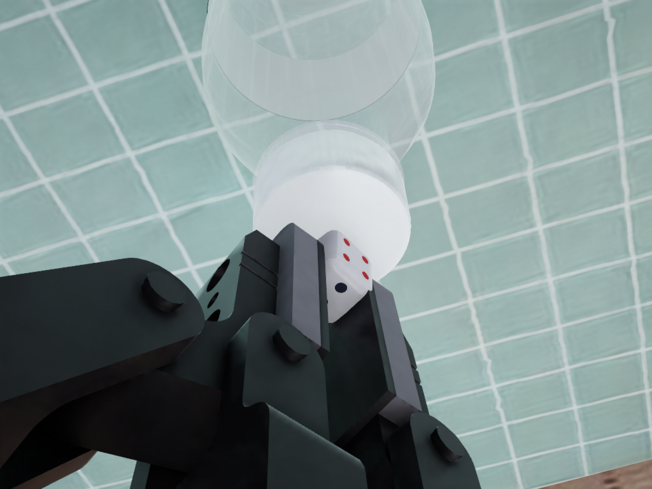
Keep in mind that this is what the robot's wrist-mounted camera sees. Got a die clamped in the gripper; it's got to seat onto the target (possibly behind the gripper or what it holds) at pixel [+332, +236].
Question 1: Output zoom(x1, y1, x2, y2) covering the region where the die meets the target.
zoom(170, 70, 470, 370)
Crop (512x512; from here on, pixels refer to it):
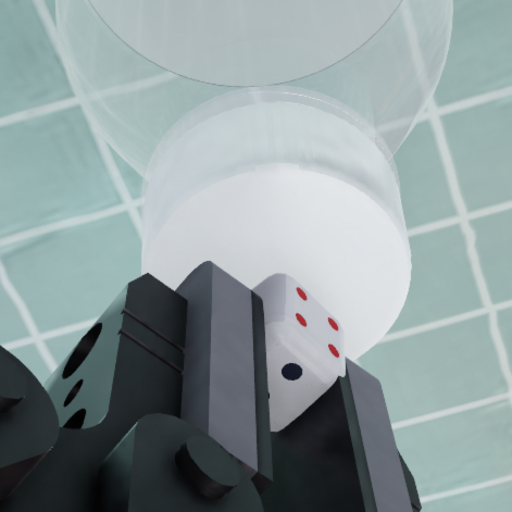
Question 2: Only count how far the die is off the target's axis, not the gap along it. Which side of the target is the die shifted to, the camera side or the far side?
The far side, 2.3 mm.
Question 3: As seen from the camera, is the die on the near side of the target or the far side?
far
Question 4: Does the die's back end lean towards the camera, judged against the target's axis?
Yes
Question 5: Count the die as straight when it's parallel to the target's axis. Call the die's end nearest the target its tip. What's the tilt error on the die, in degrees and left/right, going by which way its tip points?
3.9° right
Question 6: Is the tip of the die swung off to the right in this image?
Yes.
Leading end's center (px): x=278, y=322
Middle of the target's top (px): x=277, y=284
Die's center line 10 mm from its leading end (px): x=275, y=375
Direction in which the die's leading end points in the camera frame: [0.03, -0.53, 0.85]
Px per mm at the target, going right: 9.1
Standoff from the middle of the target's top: 3.9 mm
